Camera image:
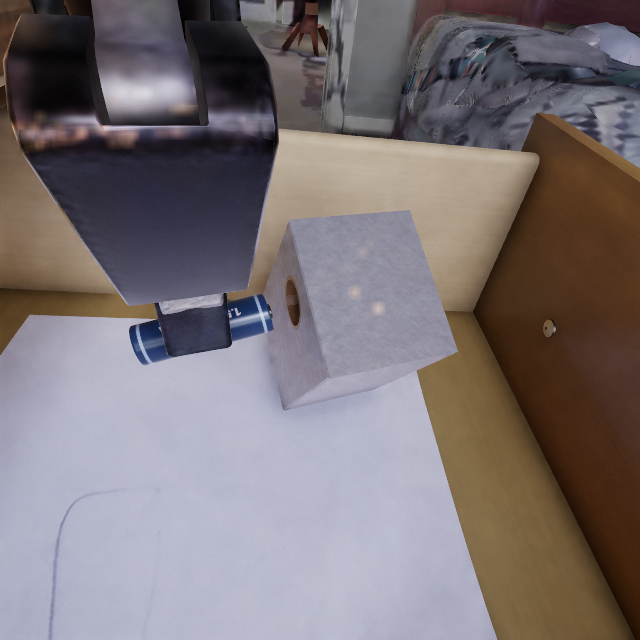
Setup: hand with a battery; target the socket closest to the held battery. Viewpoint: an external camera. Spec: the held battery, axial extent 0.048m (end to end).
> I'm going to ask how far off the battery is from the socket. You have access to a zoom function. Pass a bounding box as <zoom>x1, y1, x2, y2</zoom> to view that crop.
<zoom>110, 160, 370, 420</zoom>
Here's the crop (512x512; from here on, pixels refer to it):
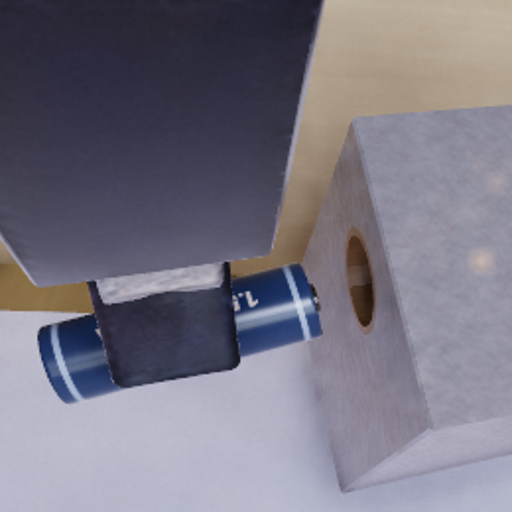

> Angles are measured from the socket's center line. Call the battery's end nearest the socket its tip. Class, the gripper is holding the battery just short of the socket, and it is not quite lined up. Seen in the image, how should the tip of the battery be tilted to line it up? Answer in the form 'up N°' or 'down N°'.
down 7°

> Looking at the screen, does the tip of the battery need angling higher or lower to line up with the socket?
Lower

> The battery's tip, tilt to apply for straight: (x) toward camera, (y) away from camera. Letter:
y

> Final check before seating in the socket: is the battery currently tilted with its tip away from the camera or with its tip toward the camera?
It is tilted with its tip 8° toward the camera.

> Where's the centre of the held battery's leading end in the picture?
x=317, y=298

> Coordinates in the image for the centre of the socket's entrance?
x=359, y=281

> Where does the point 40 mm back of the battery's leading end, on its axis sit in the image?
x=100, y=358

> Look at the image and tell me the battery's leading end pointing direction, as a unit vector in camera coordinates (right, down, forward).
[0.95, -0.27, 0.17]

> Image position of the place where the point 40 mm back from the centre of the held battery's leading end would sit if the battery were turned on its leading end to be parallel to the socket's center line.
x=90, y=332

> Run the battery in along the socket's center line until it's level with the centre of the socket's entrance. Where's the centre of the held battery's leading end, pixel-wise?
x=360, y=292
